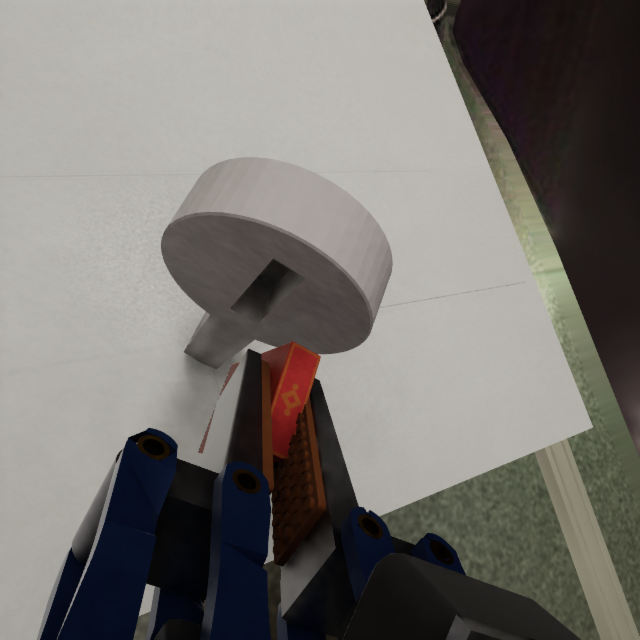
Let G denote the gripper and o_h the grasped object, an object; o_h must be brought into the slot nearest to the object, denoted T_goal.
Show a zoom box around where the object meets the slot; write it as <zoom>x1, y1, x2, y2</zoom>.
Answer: <zoom>220, 190, 430, 400</zoom>
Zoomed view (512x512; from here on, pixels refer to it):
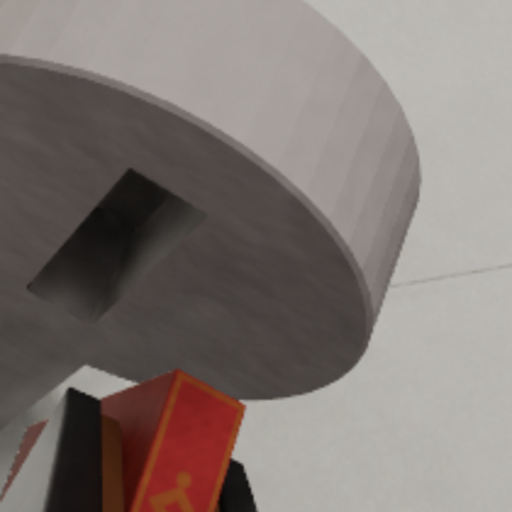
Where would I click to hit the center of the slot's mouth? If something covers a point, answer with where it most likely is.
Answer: x=108, y=255
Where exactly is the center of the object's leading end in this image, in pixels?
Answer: x=126, y=416
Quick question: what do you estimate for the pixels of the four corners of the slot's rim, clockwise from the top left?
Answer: x=129, y=167, x=209, y=215, x=90, y=326, x=24, y=289
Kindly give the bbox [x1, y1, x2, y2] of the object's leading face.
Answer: [24, 367, 248, 456]
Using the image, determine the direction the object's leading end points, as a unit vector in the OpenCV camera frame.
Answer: [0.27, -0.86, 0.43]
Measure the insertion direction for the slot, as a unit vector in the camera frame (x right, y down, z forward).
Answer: [0.33, -0.81, 0.48]
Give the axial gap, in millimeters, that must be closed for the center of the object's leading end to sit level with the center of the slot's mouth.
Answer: 21 mm
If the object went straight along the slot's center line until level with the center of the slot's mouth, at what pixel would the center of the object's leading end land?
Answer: x=181, y=291
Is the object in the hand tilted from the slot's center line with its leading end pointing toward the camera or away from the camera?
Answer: toward
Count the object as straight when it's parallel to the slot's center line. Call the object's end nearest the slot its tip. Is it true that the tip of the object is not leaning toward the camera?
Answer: No
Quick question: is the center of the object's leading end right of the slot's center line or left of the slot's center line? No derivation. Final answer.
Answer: right
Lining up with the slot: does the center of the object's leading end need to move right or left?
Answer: left
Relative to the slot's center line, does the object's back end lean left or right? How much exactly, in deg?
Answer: right, 5°
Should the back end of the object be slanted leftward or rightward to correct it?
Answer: It should be slanted leftward.
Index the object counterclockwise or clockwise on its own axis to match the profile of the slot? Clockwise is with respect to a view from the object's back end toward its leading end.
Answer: counterclockwise
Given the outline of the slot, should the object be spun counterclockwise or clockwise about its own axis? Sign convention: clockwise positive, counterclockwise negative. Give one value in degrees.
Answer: -9
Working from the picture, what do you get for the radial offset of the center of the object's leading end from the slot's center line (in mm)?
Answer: 11 mm
